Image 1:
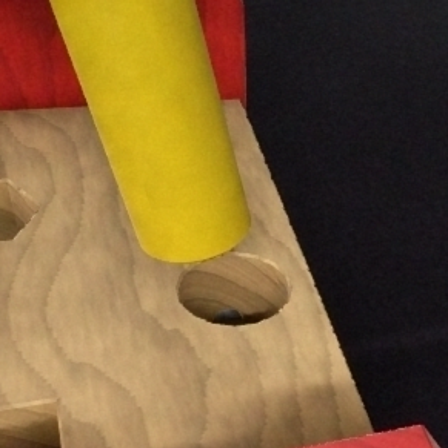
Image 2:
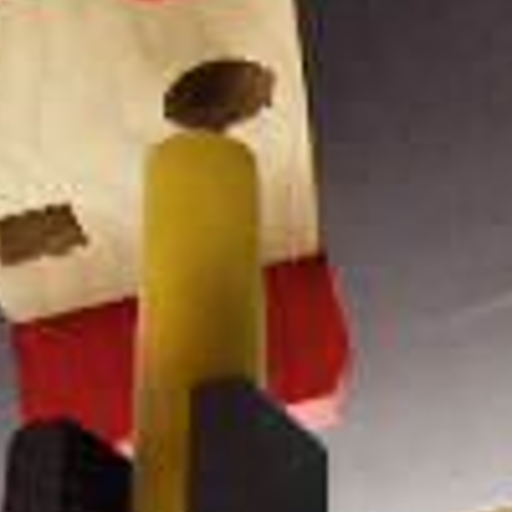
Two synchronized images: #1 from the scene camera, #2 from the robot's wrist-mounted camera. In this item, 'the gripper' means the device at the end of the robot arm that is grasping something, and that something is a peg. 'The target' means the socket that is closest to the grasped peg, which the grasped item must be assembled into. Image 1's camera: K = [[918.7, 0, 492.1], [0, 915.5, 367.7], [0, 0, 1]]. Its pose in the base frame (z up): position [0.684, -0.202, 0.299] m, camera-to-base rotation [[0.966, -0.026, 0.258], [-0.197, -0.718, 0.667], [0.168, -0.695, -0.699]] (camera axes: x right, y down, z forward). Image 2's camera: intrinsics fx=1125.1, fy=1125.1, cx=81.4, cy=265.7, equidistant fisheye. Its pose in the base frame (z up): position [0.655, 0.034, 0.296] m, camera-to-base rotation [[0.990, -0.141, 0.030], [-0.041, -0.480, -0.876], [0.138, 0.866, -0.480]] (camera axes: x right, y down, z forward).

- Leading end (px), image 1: [197, 233]
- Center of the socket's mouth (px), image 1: [234, 287]
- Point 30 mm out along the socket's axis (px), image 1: [228, 111]
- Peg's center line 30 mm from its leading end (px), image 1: [133, 30]
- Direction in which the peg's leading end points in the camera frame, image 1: [0.03, 0.71, 0.70]
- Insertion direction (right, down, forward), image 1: [-0.17, 0.70, 0.70]
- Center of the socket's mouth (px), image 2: [220, 96]
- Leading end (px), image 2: [200, 160]
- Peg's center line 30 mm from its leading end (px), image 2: [200, 360]
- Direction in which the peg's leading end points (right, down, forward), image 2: [0.05, -0.86, 0.52]
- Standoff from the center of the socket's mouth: 1.0 cm
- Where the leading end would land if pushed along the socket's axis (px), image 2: [186, 101]
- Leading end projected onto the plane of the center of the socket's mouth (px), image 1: [201, 288]
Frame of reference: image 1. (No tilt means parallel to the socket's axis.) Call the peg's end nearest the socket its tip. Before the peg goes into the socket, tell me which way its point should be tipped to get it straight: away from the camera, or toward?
Away
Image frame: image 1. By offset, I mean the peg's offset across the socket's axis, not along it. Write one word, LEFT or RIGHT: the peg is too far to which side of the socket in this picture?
LEFT
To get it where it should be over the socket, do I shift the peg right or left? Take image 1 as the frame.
right
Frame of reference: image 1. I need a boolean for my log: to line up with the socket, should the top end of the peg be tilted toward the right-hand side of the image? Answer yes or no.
yes
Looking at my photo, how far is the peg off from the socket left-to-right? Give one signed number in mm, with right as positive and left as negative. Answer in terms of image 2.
-5 mm
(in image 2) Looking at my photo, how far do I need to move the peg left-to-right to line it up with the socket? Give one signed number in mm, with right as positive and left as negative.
+5 mm
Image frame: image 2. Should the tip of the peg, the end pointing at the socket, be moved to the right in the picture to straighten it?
No
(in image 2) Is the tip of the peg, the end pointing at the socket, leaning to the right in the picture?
Yes
